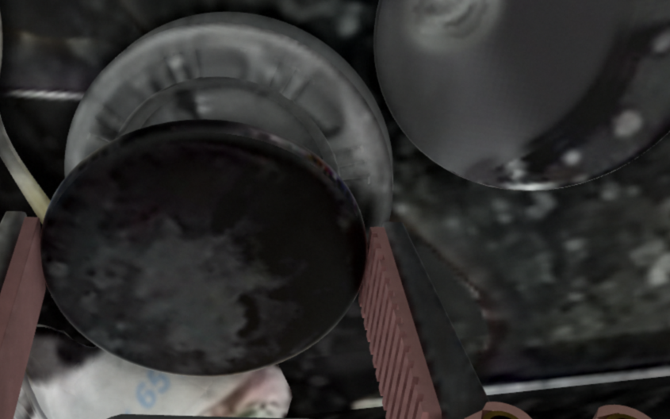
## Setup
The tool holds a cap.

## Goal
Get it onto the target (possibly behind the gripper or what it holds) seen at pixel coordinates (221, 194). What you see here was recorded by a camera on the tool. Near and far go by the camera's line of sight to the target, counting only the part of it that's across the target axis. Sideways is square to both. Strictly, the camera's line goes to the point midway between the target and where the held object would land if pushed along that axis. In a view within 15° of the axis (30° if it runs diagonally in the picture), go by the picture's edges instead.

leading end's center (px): (203, 256)
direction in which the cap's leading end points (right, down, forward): [0.01, -0.65, 0.76]
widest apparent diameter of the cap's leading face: 324 px
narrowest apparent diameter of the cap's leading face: 247 px

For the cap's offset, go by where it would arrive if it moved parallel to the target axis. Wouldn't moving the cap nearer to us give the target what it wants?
Yes

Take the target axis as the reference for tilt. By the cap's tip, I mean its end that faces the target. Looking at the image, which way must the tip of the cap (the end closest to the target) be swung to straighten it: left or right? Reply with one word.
right

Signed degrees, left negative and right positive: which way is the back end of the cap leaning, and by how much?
+15°
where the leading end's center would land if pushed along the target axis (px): (218, 221)

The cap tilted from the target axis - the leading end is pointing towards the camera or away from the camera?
towards

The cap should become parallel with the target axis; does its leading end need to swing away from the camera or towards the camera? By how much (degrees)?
9° away
